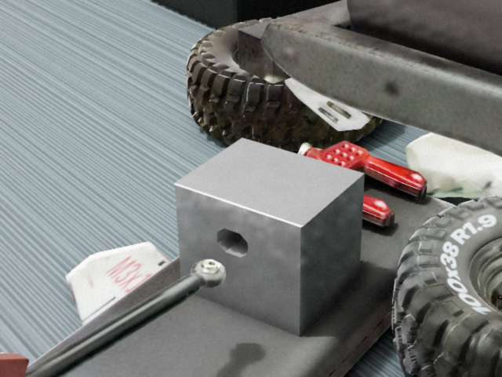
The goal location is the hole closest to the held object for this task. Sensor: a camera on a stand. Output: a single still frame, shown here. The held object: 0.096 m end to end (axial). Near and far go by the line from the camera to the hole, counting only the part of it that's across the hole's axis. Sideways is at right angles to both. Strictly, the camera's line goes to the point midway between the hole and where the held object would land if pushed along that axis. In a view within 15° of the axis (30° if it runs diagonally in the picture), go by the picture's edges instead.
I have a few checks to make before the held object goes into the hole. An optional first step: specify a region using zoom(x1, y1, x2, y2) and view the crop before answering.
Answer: zoom(120, 167, 330, 377)
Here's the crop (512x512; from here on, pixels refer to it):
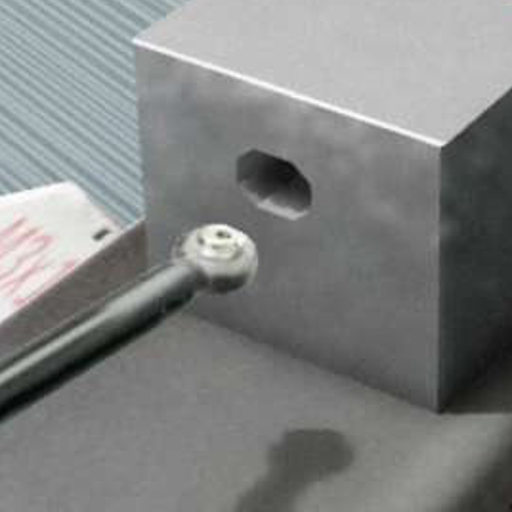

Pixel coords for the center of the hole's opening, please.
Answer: (273, 184)

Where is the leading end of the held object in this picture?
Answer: (239, 244)

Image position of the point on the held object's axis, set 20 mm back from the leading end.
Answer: (133, 311)

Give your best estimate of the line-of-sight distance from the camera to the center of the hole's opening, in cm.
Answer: 27.6 cm

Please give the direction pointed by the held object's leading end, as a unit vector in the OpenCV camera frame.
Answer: [0.55, -0.30, 0.78]

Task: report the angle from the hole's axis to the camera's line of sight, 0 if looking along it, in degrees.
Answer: 48 degrees

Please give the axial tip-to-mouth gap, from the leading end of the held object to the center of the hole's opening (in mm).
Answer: 16 mm

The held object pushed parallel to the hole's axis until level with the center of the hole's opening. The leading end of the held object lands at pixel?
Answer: (315, 182)

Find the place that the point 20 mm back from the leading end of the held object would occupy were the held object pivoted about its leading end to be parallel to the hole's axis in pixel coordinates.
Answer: (133, 332)

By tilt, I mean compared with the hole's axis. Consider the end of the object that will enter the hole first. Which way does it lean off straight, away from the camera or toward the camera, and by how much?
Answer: Away from the camera, 6°

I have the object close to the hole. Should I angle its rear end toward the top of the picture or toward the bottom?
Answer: Bottom

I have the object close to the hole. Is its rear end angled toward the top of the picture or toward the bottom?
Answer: Top

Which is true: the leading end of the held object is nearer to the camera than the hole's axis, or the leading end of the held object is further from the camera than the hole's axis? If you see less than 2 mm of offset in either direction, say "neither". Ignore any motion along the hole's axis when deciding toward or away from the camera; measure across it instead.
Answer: Nearer
